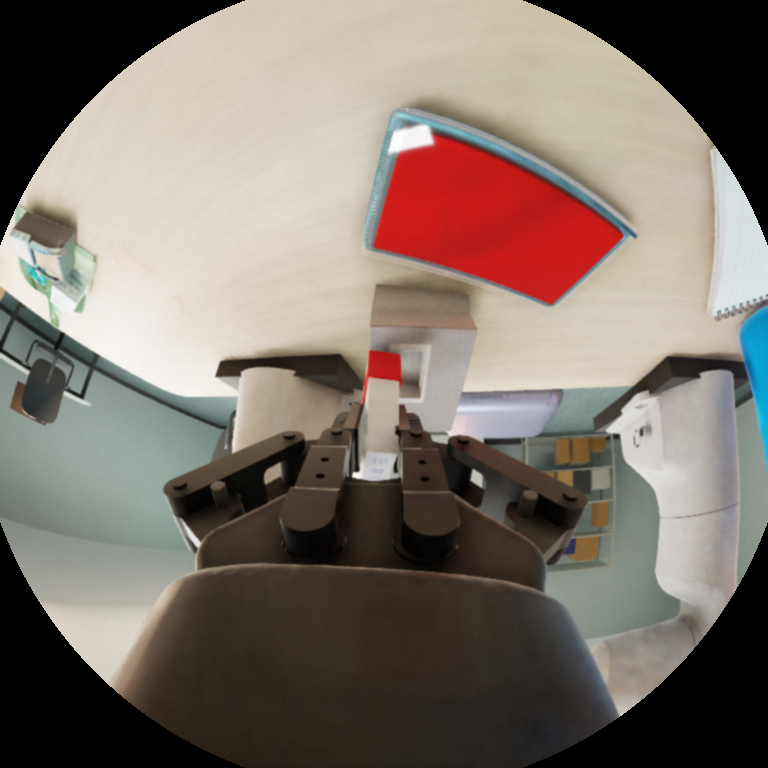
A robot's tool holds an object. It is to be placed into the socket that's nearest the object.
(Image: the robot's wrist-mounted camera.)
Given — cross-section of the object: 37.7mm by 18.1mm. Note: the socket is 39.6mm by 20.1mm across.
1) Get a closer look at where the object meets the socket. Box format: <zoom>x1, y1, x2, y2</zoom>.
<zoom>260, 260, 470, 470</zoom>
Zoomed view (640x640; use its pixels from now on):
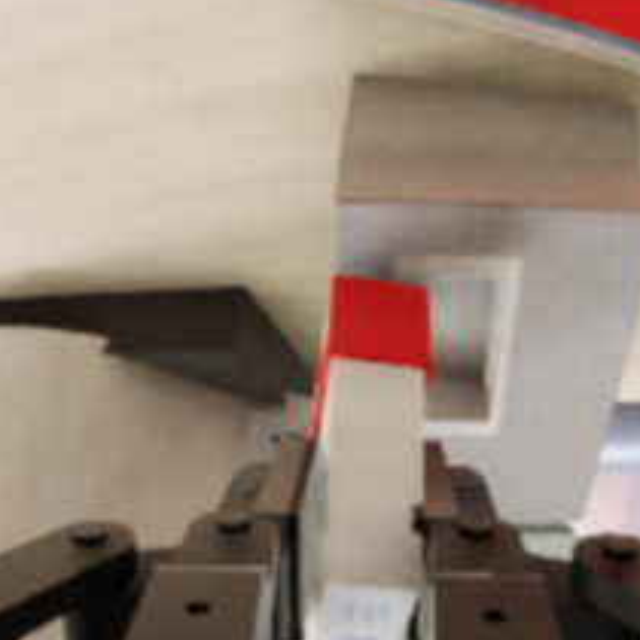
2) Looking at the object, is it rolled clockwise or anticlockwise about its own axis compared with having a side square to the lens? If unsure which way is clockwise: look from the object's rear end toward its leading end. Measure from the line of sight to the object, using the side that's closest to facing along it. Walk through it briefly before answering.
Across its leading end, its midline runs from (321, 349) to (410, 360)
Square to the camera, that would run from (320, 353) to (411, 356)
So it's rolled about 7° clockwise
Final answer: Clockwise
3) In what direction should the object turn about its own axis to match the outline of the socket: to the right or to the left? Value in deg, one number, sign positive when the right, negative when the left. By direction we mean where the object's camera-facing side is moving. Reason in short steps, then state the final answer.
Across its leading end, its midline runs from (321, 349) to (410, 360)
Matched to the socket, that would run from (320, 354) to (411, 355)
So it's rolled about 9° to the right
Final answer: -9
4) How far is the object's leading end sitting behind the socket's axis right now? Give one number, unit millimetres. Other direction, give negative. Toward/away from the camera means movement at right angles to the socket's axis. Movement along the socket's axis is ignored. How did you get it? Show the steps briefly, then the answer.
Leading end at (366, 354), socket at (450, 353)
Gap along the axis ≈ 4.2 mm
Pushed straight in, it lands at (366, 341)
Its miss has a component of 14.6 px toward the viewer
Scale that way ≈ 3.77 px/mm
Offset = 14.6 / 3.77 = 3.9 mm
Final answer: -3.9
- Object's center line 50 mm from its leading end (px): (359, 563)
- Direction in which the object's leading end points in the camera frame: [0.01, -0.68, 0.73]
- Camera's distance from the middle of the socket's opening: 17.6 cm
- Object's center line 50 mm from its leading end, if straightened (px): (361, 561)
